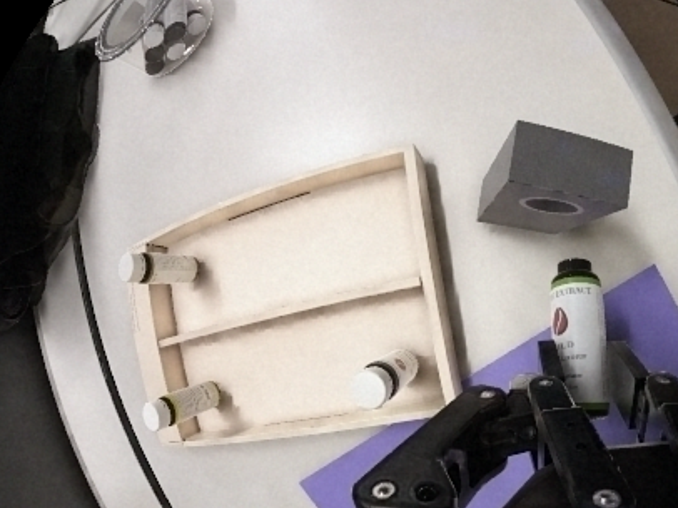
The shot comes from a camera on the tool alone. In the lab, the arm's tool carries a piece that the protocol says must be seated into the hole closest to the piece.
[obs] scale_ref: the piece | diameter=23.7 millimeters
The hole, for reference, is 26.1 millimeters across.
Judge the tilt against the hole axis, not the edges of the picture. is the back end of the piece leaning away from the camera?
no

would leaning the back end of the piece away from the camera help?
yes

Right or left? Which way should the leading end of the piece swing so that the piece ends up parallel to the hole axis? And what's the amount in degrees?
10.2 degrees right

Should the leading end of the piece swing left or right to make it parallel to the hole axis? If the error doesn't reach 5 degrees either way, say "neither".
Right

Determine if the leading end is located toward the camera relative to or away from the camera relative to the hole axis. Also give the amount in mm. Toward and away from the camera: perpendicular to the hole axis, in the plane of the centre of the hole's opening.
Can't tell exactly from this view: probably between 17.0 mm toward and 2.0 mm toward. I'd look again from closer, or from another side.

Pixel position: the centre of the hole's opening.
[551, 206]

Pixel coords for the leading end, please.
[574, 265]

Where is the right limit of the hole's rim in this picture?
[577, 210]

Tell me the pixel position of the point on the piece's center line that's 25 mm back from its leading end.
[577, 316]

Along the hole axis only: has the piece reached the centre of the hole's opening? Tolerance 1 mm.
No

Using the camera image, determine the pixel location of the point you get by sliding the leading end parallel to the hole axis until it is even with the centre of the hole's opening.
[582, 205]

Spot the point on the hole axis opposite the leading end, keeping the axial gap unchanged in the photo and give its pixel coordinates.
[543, 263]
